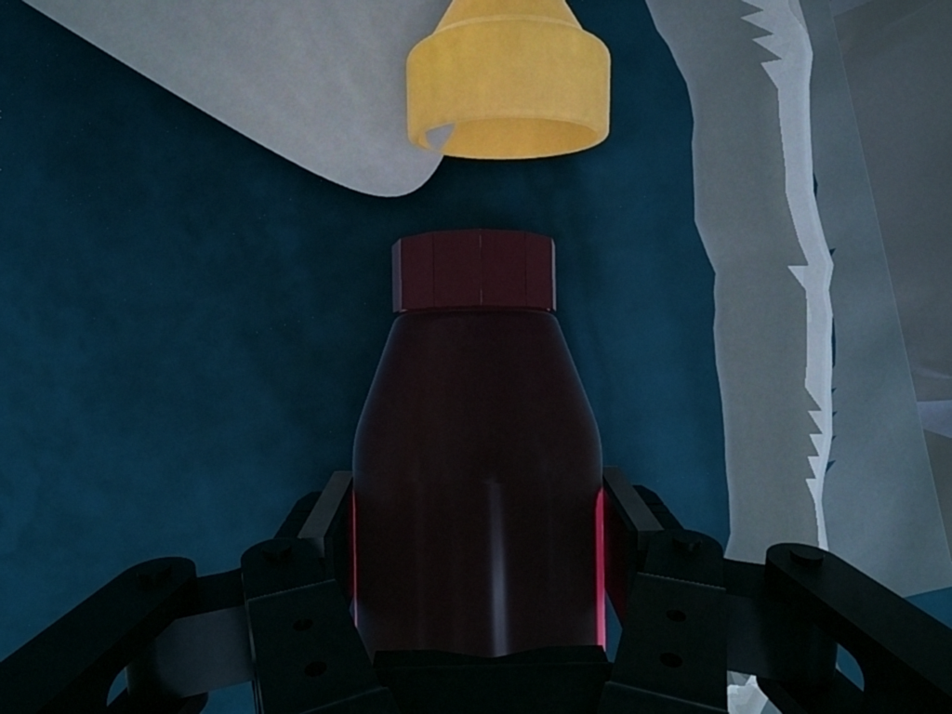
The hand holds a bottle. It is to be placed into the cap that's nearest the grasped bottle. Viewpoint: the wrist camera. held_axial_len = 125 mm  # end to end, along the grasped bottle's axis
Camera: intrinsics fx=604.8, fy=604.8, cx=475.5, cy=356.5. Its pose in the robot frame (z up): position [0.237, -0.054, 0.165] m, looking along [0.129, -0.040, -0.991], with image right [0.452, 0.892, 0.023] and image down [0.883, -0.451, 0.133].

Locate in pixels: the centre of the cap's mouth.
[507, 140]
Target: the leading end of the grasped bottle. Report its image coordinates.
[474, 245]
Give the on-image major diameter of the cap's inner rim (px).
178 px
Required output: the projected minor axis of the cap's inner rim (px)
40 px
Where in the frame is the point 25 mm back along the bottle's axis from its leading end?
[475, 354]
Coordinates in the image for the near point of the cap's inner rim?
[510, 117]
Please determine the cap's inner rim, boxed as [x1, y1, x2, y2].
[420, 117, 598, 157]
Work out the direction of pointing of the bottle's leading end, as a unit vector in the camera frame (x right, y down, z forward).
[-0.02, -1.00, 0.00]
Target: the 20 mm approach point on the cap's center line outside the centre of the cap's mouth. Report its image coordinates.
[507, 234]
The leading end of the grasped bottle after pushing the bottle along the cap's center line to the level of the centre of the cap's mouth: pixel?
[473, 145]
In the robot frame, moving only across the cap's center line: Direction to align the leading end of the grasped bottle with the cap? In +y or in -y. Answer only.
+y
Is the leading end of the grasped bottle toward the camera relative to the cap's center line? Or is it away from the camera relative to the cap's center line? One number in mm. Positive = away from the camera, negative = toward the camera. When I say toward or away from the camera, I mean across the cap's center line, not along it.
+4.0
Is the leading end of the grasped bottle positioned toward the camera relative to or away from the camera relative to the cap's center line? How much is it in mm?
Away, 4.0 mm
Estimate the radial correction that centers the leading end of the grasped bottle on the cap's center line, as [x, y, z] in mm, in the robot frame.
[3.3, 6.6, 4.4]
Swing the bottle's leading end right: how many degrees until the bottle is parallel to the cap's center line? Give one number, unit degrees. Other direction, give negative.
+1
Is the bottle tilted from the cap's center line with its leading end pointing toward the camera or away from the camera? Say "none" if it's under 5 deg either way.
Away
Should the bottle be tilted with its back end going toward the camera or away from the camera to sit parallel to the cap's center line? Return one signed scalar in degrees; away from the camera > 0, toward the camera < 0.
+7
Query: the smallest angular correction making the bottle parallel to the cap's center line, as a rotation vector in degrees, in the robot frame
[3, 7, 0]
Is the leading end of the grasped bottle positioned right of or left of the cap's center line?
Left
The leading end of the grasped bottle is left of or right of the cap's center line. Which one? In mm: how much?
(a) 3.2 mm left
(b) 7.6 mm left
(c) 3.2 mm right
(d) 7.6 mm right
b
